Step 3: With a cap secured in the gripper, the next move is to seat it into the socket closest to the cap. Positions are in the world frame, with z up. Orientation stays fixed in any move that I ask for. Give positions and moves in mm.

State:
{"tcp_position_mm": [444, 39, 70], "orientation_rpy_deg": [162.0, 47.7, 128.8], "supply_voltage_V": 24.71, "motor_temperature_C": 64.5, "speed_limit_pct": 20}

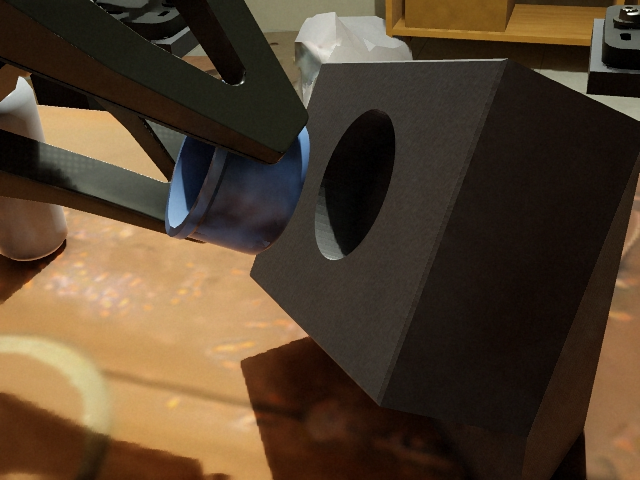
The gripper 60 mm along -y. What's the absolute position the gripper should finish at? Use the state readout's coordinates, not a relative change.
[444, -21, 70]
